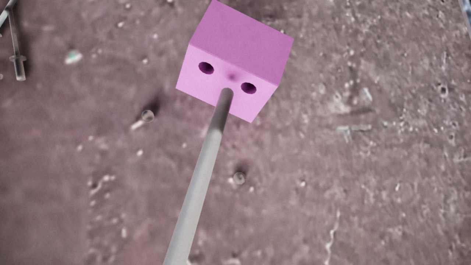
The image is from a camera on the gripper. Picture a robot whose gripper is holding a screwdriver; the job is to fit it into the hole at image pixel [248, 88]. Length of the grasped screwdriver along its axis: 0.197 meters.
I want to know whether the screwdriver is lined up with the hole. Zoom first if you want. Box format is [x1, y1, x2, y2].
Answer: [170, 40, 290, 160]
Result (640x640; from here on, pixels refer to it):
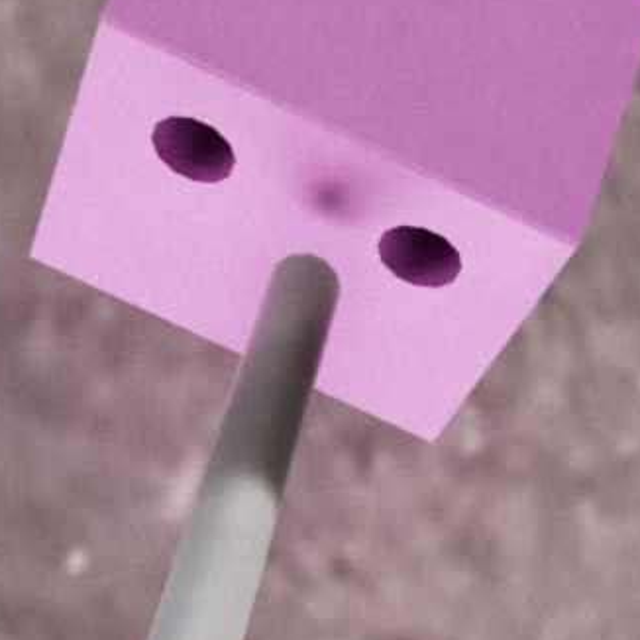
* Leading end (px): [308, 271]
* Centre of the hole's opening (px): [419, 257]
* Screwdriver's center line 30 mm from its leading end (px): [213, 584]
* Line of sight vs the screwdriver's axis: 42 degrees
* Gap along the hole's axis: 6.3 mm
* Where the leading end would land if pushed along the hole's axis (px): [335, 208]
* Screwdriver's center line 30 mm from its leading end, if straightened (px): [162, 617]

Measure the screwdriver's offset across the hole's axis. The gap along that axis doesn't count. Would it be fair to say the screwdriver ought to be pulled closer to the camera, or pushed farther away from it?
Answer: pushed

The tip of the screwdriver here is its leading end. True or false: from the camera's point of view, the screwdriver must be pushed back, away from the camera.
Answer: True

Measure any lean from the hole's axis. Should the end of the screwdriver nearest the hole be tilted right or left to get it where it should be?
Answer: right

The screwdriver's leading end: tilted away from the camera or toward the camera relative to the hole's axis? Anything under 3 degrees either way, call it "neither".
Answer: Away

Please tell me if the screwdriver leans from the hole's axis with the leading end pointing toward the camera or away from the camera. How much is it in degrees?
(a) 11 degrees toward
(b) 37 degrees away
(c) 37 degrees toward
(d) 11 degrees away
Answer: d
